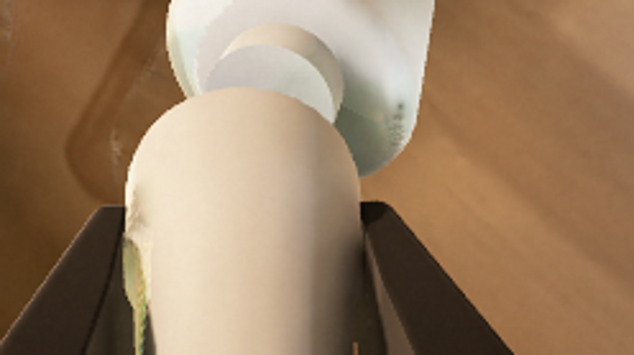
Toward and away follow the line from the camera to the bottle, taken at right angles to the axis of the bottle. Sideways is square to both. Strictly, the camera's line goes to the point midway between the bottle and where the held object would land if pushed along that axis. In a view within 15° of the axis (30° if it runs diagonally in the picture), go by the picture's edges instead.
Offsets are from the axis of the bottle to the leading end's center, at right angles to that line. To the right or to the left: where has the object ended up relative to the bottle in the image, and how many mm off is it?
To the right, 2 mm
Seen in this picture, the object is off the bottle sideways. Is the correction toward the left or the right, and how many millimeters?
Toward the left, 2 mm
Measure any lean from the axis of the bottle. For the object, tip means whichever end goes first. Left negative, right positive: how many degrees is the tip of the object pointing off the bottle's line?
-15.2°
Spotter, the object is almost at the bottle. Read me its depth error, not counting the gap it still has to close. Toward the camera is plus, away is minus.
-2 mm
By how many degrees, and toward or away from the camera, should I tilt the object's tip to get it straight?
1.8 degrees, away from the camera.
